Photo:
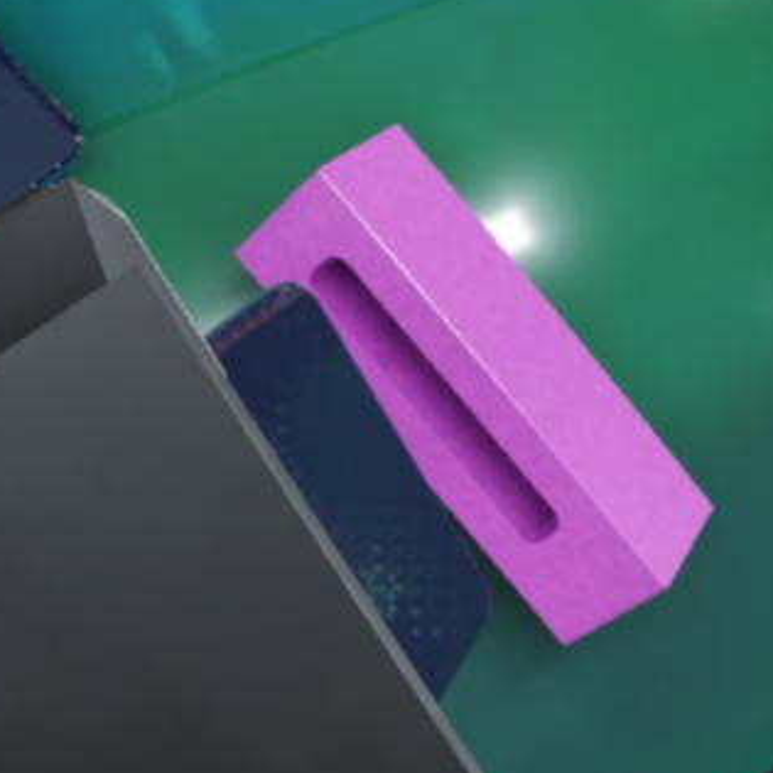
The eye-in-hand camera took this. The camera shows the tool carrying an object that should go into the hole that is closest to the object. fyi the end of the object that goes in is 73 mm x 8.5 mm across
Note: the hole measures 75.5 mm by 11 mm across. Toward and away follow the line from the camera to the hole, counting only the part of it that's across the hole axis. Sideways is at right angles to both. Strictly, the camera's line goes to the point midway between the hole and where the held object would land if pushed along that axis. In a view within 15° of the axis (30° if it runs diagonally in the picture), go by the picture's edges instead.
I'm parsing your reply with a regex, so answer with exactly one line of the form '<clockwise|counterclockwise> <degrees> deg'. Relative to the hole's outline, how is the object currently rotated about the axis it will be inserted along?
clockwise 12 deg
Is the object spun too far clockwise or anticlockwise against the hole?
clockwise
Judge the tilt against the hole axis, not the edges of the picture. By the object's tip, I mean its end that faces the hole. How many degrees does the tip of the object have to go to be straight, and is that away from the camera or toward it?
6°, toward the camera
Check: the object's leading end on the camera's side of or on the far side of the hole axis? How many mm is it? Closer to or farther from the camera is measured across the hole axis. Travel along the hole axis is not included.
14.1 mm to the camera's side
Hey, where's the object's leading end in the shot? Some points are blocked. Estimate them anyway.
(388, 447)
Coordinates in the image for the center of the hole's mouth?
(435, 401)
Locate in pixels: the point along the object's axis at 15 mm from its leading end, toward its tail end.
(358, 482)
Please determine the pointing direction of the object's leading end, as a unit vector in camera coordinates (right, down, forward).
[0.35, -0.44, 0.83]
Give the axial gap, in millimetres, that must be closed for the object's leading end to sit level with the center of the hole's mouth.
39.6 mm
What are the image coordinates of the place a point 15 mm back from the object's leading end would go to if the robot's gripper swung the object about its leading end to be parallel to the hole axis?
(349, 484)
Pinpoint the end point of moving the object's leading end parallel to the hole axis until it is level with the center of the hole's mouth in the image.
(474, 362)
